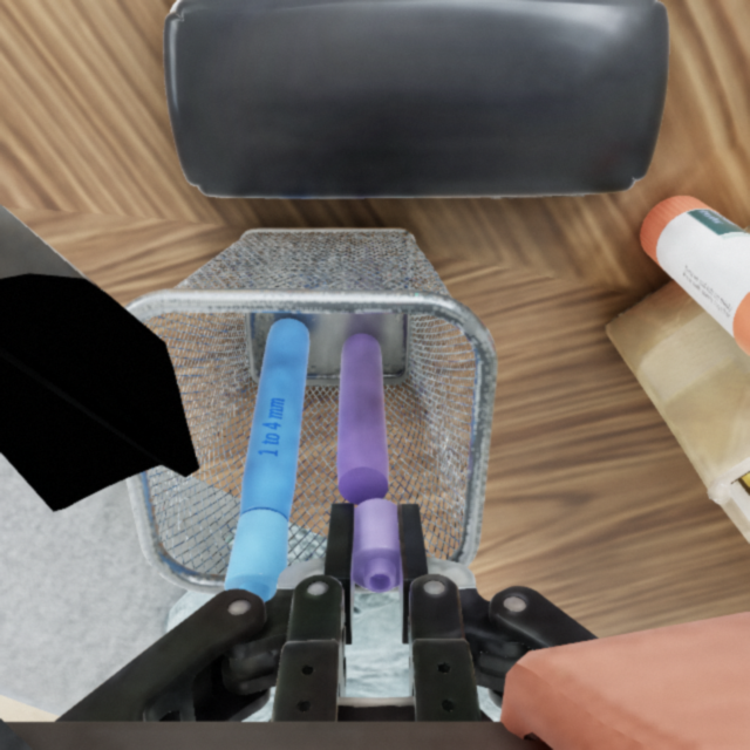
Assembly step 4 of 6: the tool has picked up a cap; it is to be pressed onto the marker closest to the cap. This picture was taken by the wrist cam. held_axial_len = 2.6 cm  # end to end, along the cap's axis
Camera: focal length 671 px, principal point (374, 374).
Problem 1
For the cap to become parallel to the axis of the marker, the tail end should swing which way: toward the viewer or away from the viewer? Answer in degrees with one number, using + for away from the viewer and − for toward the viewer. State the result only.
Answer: -0.8

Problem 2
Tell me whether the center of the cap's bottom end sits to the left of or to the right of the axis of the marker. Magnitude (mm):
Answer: Right, 4 mm

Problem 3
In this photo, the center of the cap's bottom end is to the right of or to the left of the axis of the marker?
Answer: Right

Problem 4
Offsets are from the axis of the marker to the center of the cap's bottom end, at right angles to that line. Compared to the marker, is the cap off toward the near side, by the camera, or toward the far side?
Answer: Toward the far side, 7 mm.
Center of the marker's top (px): (363, 486)
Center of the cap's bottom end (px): (377, 516)
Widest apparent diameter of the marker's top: 51 px
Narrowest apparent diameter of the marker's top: 39 px
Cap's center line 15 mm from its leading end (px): (378, 553)
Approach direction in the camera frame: [0.00, -0.50, 0.87]
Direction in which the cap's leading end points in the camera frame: [-0.02, -0.51, 0.86]
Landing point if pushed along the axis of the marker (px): (377, 503)
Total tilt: 1.1 degrees
